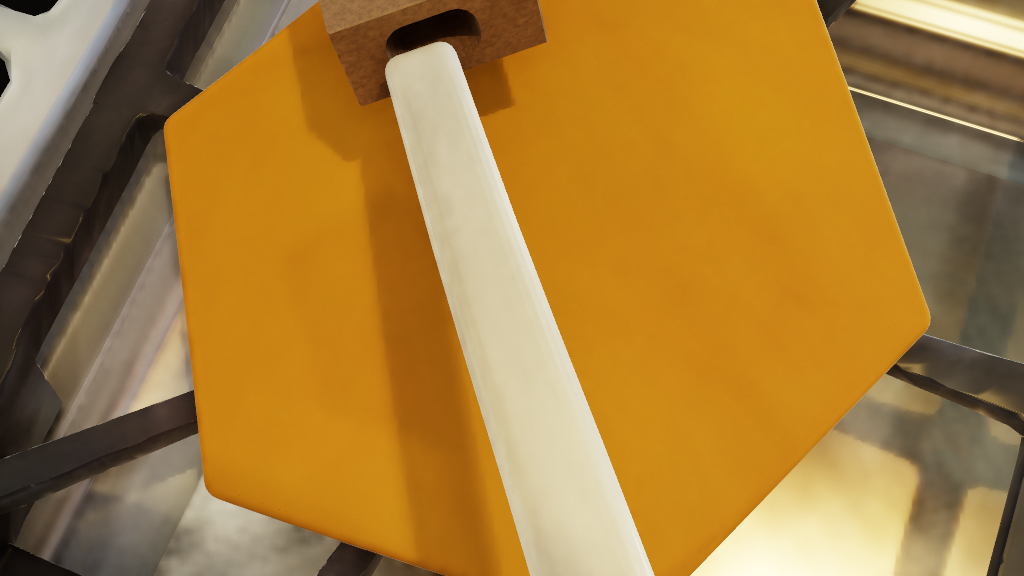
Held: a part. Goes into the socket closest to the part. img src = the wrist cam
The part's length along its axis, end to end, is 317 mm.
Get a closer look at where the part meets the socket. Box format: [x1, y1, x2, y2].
[220, 0, 540, 320]
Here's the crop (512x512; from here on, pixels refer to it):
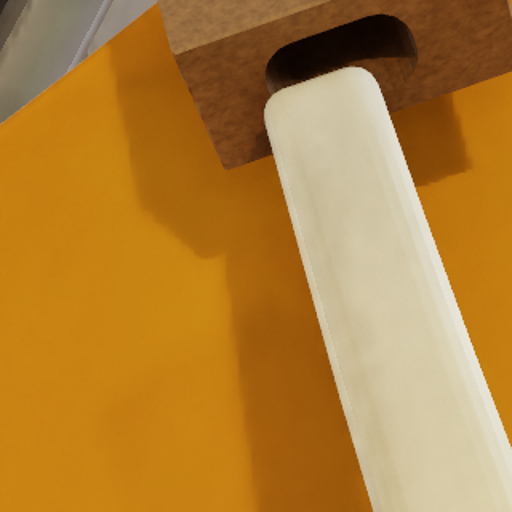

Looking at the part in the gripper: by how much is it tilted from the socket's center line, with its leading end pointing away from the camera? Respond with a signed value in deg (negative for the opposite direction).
10

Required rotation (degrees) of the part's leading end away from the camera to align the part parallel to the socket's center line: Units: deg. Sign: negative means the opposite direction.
-10

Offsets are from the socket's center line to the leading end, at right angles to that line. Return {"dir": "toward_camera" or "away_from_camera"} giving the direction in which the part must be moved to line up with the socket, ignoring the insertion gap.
{"dir": "away_from_camera"}

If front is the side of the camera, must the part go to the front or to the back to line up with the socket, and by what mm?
To the back, 2.2 mm.

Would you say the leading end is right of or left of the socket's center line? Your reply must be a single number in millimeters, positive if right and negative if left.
-4.0

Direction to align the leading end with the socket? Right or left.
Right

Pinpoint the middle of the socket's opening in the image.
[342, 66]

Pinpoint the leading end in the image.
[318, 93]

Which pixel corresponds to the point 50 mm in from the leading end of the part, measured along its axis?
[401, 346]

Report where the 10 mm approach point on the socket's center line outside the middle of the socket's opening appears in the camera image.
[361, 119]

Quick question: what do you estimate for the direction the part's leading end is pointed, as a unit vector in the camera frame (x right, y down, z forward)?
[-0.23, -0.68, 0.69]

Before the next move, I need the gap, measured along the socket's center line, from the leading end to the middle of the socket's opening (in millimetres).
5.5 mm

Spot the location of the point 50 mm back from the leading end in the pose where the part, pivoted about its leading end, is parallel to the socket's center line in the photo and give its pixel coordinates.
[420, 396]

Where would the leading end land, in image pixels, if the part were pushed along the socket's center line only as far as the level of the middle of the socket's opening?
[308, 65]
